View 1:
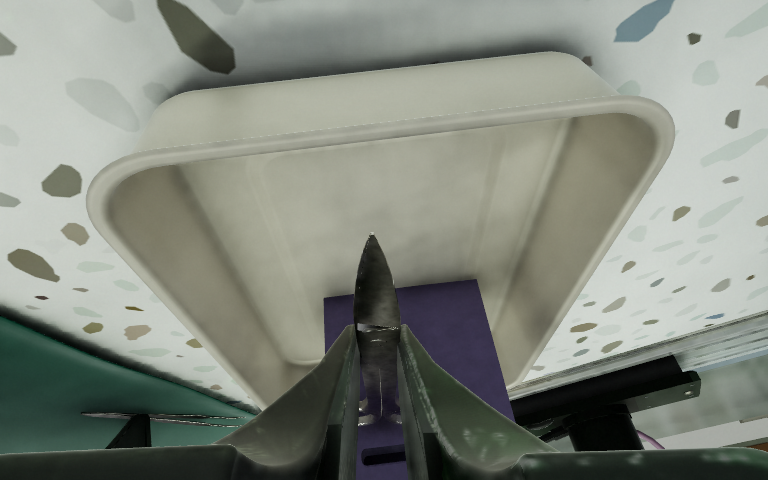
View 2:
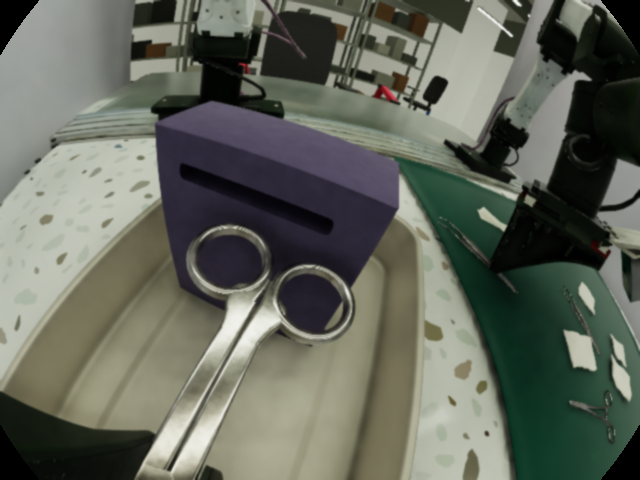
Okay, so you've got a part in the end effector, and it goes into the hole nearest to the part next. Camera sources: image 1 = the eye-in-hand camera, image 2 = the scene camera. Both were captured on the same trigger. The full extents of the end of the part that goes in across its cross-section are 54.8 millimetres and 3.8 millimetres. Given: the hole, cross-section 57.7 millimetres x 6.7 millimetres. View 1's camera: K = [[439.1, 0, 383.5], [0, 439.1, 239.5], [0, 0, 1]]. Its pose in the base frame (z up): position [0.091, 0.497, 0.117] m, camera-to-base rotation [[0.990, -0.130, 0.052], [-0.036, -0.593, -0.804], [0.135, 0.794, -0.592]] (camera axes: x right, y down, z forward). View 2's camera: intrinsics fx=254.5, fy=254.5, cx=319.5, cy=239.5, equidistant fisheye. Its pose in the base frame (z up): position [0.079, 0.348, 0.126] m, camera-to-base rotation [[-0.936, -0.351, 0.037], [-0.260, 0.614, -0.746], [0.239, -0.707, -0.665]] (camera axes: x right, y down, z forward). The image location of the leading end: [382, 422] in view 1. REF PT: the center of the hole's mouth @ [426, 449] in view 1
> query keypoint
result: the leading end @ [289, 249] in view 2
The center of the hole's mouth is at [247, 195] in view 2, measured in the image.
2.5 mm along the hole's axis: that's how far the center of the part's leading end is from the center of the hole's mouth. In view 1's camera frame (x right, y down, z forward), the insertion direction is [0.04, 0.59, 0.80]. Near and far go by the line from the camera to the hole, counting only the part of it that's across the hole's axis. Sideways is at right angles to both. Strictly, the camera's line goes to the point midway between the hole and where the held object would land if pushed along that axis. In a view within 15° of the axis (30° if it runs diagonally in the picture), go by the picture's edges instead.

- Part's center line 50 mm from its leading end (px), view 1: [380, 385]
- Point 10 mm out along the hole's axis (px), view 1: [427, 444]
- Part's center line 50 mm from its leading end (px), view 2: [211, 388]
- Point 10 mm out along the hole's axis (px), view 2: [231, 212]
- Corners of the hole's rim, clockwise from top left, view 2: [179, 161], [335, 221], [329, 237], [180, 177]
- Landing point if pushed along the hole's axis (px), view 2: [291, 244]
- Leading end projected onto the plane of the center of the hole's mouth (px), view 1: [382, 424]
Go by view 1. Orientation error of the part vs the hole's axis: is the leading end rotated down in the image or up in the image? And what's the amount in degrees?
0°
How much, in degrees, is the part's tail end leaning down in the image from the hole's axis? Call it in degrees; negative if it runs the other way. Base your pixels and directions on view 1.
0
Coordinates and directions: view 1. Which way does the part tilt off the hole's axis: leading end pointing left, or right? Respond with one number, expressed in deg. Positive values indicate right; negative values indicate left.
-1
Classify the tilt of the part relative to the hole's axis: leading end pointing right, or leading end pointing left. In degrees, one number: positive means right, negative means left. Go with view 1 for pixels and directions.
-1
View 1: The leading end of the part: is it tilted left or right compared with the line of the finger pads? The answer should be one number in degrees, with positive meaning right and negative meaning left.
-1
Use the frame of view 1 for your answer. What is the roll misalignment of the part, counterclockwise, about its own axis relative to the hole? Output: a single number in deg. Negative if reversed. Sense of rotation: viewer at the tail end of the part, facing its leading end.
-5
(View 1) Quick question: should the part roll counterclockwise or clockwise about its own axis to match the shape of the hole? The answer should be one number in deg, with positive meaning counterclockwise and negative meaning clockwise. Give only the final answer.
5
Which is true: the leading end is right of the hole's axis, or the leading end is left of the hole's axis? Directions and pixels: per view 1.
Left
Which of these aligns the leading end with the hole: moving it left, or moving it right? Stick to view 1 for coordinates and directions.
Right
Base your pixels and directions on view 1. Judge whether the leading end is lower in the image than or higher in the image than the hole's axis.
Higher
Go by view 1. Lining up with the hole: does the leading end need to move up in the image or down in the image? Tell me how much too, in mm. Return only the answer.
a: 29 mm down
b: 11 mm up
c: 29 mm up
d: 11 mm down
d
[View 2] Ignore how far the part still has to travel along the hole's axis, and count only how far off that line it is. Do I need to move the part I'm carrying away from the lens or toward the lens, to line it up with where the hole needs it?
I need to move it toward the lens.
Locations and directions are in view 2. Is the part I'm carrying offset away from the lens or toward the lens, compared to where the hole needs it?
It's offset away from the lens.
